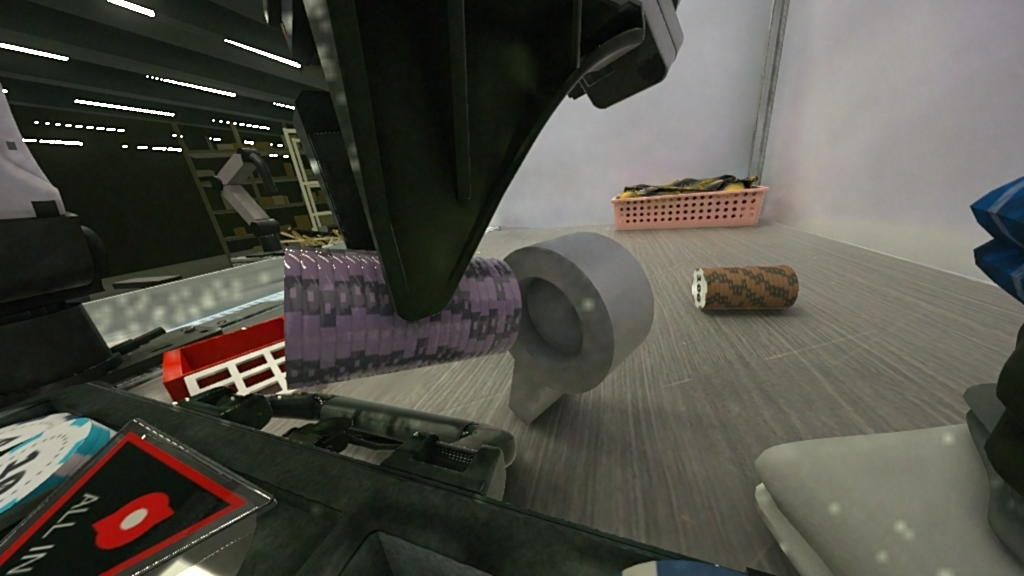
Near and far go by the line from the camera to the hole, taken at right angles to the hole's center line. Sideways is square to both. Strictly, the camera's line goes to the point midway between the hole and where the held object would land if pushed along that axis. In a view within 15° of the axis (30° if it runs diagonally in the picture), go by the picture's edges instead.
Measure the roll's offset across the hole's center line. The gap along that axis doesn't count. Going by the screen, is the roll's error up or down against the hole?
The error is up on the screen.
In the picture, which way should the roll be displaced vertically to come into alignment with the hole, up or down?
Down
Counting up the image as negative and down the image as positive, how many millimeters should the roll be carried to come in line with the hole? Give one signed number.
+15.9 mm
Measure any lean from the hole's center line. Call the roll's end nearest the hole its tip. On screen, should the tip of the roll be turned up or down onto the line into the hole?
up
